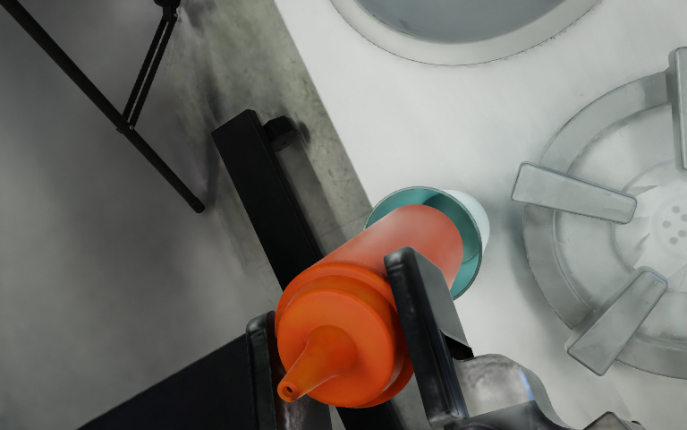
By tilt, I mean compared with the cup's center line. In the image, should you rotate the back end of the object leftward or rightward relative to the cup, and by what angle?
Leftward, 1.7°
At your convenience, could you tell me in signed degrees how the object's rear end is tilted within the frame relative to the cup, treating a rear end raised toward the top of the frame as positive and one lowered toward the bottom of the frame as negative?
-5.3°
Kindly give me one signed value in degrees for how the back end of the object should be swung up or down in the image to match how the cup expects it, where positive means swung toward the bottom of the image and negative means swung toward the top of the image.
-5.3°
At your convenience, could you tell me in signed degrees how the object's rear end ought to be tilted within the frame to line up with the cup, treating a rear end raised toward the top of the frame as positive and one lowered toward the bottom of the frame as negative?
+5.3°
